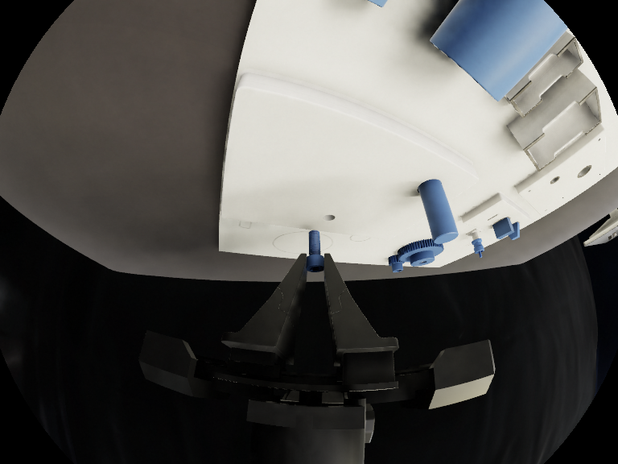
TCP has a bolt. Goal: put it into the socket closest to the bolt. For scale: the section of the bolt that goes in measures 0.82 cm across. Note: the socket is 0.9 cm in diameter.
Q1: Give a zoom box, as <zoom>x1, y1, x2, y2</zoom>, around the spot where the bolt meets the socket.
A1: <zoom>270, 180, 370, 280</zoom>
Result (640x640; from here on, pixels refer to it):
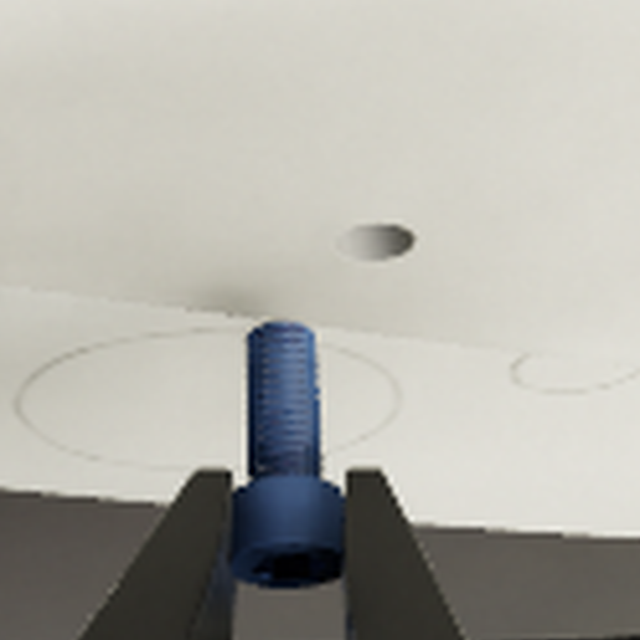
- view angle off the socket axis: 62.1°
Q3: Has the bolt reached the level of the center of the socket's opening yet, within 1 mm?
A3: no
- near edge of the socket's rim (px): (374, 224)
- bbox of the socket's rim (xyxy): [334, 224, 414, 262]
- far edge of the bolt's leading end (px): (283, 358)
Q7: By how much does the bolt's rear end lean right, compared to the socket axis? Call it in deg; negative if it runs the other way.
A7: -0.4
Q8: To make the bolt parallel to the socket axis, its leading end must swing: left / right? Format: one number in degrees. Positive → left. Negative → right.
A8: 0.4
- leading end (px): (280, 339)
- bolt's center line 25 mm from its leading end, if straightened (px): (291, 549)
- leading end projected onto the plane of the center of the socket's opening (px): (277, 278)
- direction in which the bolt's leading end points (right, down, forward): [-0.02, -0.85, 0.53]
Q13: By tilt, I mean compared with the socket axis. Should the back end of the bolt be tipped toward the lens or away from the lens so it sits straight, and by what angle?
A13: Away from the lens, 7.3°
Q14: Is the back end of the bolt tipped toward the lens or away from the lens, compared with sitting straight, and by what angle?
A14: Toward the lens, 7.3°
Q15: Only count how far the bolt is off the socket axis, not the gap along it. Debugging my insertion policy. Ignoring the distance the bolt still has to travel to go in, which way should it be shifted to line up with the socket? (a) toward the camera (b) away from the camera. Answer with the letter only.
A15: a
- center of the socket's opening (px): (374, 244)
